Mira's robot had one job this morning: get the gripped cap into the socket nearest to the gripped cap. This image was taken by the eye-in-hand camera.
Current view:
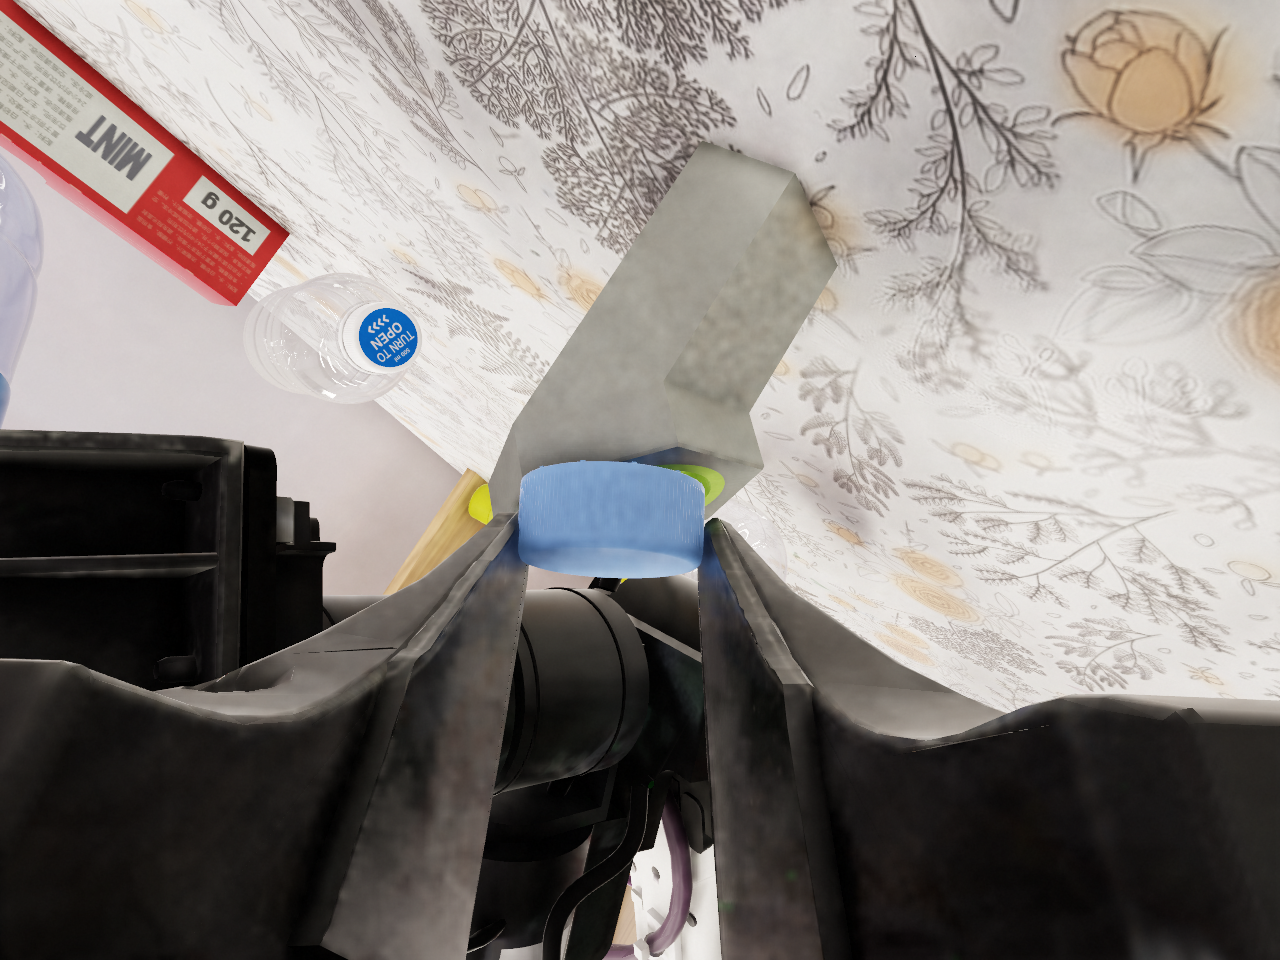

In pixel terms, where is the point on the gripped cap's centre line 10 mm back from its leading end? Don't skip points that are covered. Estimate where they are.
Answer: (610, 542)
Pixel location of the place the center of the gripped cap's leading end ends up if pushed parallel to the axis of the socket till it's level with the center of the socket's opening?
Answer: (608, 465)
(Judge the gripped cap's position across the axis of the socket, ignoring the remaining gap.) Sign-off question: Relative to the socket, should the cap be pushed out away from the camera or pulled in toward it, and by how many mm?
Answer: Out away from the camera, 24.4 mm
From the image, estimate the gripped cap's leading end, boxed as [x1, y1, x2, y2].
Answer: [521, 459, 704, 509]
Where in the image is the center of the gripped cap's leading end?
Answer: (613, 486)
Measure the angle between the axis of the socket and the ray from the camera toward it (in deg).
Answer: 72 degrees
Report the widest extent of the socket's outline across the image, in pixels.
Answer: 170 px
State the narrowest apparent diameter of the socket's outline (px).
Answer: 54 px
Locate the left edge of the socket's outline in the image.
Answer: (545, 523)
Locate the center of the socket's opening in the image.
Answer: (628, 505)
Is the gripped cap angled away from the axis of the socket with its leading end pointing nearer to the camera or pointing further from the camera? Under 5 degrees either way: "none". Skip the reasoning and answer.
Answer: none
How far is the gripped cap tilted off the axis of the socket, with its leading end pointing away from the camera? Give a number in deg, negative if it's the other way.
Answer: -4
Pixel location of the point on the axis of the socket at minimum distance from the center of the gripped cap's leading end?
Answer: (632, 524)
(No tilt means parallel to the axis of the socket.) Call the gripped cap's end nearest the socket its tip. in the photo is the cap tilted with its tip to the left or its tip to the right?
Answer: right
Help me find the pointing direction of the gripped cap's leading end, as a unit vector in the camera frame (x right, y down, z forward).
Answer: [0.04, -0.96, 0.28]
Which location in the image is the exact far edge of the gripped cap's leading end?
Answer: (620, 509)
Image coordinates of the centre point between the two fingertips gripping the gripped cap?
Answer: (612, 489)
